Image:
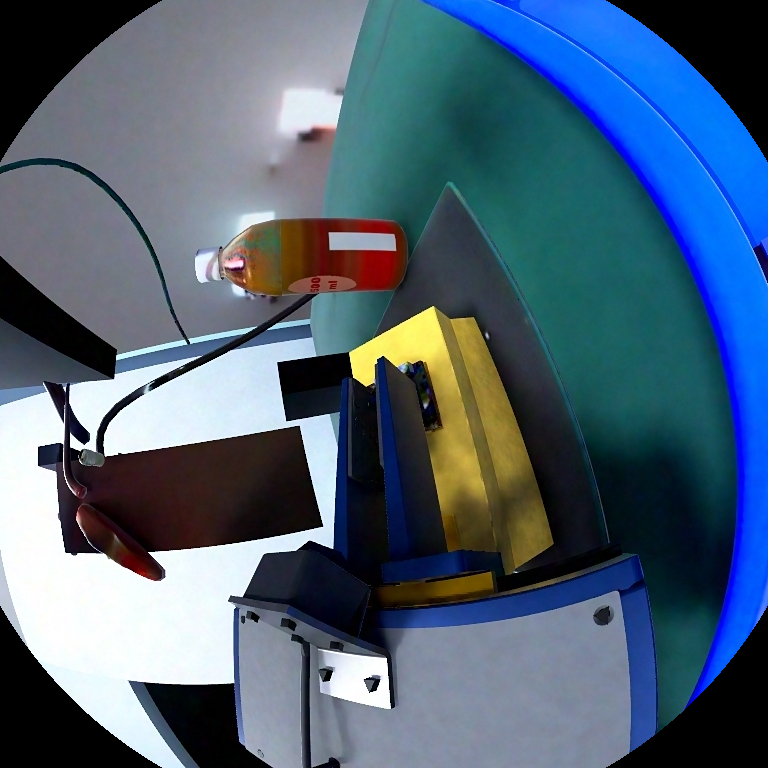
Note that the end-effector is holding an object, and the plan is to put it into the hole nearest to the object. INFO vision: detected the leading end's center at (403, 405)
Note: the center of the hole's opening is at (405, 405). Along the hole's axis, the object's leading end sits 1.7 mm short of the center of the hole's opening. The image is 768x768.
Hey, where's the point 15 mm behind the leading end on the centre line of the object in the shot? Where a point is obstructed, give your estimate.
(388, 402)
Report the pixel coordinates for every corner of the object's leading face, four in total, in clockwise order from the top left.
(369, 387), (422, 361), (442, 426), (383, 447)
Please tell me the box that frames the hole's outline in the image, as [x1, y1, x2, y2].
[373, 360, 443, 447]
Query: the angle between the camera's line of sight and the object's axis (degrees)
31
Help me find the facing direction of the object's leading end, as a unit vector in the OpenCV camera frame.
[0.55, 0.17, 0.82]
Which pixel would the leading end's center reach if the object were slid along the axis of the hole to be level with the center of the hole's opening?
(404, 405)
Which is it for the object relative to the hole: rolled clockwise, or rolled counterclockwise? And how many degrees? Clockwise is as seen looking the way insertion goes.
2° counterclockwise
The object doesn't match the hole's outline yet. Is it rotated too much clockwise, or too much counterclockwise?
It's rotated too much counterclockwise.
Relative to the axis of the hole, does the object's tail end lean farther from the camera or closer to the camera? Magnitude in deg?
3° closer
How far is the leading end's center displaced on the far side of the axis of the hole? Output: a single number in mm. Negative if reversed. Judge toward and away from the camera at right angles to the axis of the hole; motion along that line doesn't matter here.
0.4
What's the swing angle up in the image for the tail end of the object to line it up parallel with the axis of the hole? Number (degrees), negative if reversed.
-1
